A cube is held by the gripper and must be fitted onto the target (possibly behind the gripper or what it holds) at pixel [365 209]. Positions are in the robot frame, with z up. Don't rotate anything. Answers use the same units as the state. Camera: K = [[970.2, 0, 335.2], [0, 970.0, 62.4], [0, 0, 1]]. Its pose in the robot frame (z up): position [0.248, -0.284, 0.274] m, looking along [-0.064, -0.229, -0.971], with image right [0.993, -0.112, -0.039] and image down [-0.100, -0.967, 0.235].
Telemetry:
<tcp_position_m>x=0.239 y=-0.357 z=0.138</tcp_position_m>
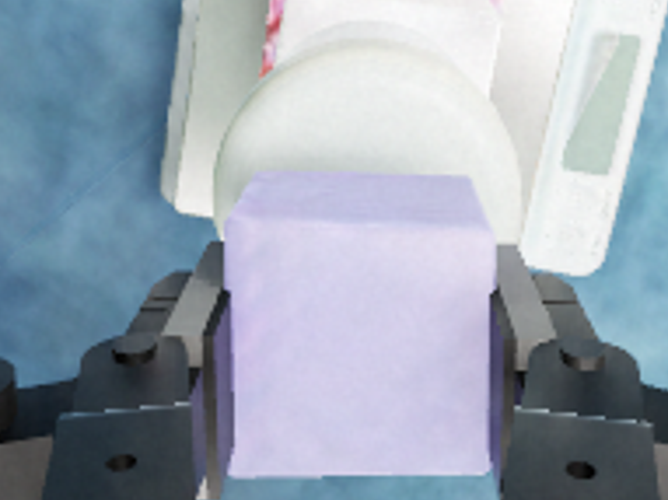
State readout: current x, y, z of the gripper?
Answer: x=0.239 y=-0.357 z=0.138
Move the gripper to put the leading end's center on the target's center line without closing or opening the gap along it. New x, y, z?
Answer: x=0.240 y=-0.347 z=0.138
